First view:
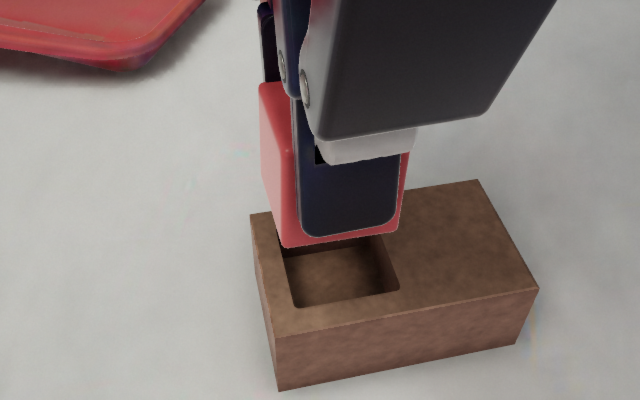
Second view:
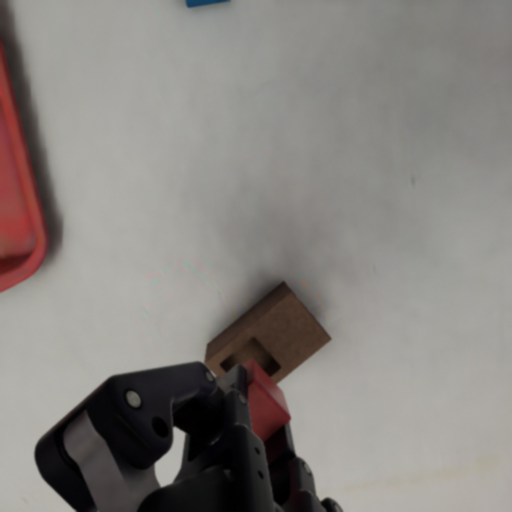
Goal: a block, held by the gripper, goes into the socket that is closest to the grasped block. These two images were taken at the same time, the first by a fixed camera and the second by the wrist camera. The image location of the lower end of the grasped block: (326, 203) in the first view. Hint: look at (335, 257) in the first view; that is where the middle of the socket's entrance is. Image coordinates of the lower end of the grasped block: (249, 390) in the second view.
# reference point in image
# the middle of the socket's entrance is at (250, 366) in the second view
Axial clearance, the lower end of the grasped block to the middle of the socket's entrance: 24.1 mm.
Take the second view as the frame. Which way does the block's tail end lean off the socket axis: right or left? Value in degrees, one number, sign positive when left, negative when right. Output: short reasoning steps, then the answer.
Leading end at (249, 390)
20 mm back along its center line: (251, 409)
If it were straight, that would be at (251, 412)
The difference has a component of 0.4 px left
At about 1.9 px/mm, that's 0.4 / 1.9 = 0.2 mm
Its tail end leans asin(0.2 / 20) = 1° that way, so its leading end points right
=> 1
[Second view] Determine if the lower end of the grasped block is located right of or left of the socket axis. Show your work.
Leading end at (249, 390), socket at (250, 366)
Gap along the axis ≈ 24.1 mm
Pushed straight in, it lands at (247, 370)
Its miss has a component of 3.8 px left
Scale that way ≈ 1.51 px/mm
Offset = 3.8 / 1.51 = 2.5 mm
=> Left
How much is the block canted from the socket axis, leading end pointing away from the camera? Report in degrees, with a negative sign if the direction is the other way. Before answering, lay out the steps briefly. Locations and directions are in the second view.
Leading end at (249, 390)
20 mm back along its center line: (251, 409)
If it were straight, that would be at (251, 412)
The difference has a component of 3.2 px closer to the camera
At about 1.72 px/mm, that's 3.2 / 1.72 = 1.9 mm
Its tail end leans asin(1.9 / 20) = 5° that way, so its leading end points farther from the camera
=> 5
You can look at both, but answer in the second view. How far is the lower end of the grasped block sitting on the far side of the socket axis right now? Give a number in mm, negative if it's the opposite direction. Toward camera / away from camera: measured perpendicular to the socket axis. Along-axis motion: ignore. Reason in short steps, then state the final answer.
The second view: leading end at (249, 390), socket at (250, 366)
The first view: leading end at (326, 203), socket at (335, 257)
Let g be the gap along the axis, d the offset away from the second view's camera, and s the offset to the right in the second view
s ≈ -2.5 mm
In the second view it looks 13.7 mm out along the axis: 0.47 g + 0.88 d + 0.01 s = 13.7
In the first view it looks 13.6 mm out along the axis: 0.62 g - 0.75 d - 0.23 s = 13.6
Solving: g = 24.2 mm, d = 2.7 mm
=> 2.7
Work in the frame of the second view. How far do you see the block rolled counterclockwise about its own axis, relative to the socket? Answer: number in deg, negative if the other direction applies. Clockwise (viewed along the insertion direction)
2
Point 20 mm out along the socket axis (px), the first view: (338, 209)
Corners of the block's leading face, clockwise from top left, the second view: (214, 389), (251, 356), (284, 391), (247, 424)
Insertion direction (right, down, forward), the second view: [-0.08, -0.15, 0.98]
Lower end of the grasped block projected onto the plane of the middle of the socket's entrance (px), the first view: (324, 261)
